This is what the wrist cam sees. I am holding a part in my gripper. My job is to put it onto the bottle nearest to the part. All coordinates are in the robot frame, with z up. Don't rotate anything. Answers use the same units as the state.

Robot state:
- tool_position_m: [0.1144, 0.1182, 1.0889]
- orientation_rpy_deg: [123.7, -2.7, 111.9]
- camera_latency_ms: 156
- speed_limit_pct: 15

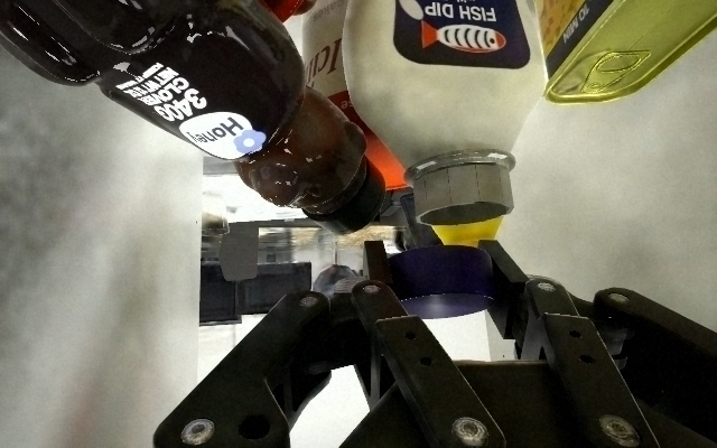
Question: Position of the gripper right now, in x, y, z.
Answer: [0.1144, 0.1182, 1.0889]

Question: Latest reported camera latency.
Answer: 156 ms

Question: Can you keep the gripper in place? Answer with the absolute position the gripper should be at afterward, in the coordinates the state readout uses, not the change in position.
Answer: [0.1144, 0.1182, 1.0889]
